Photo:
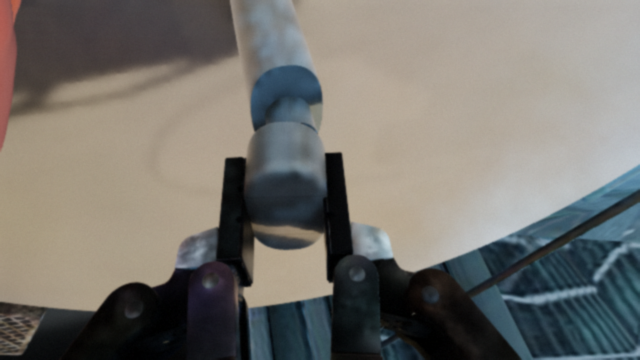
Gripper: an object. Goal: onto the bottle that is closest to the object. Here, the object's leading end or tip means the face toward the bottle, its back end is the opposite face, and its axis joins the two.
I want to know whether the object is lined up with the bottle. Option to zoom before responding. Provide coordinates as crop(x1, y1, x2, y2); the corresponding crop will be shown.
crop(190, 90, 370, 270)
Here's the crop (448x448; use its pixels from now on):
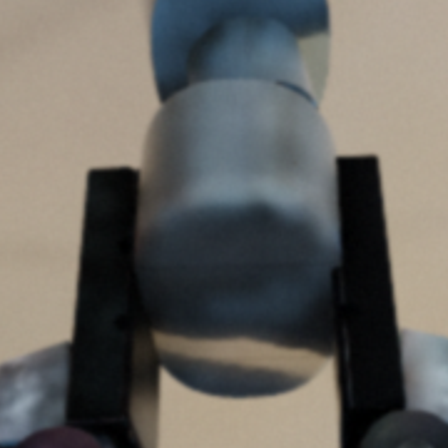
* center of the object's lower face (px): [242, 197]
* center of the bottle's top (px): [260, 126]
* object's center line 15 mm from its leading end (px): [242, 280]
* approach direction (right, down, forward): [-0.23, -0.78, 0.59]
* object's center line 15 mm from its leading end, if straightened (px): [262, 281]
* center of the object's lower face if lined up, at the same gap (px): [272, 172]
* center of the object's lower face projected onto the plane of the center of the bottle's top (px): [231, 151]
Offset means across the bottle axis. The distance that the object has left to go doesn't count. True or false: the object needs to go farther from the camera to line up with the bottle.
False
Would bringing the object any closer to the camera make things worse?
No
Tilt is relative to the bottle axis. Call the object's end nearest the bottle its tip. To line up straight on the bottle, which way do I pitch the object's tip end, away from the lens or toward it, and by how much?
Toward the lens, 4°
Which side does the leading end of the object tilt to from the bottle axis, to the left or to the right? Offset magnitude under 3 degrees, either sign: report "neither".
right
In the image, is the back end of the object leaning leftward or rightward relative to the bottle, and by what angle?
Leftward, 10°
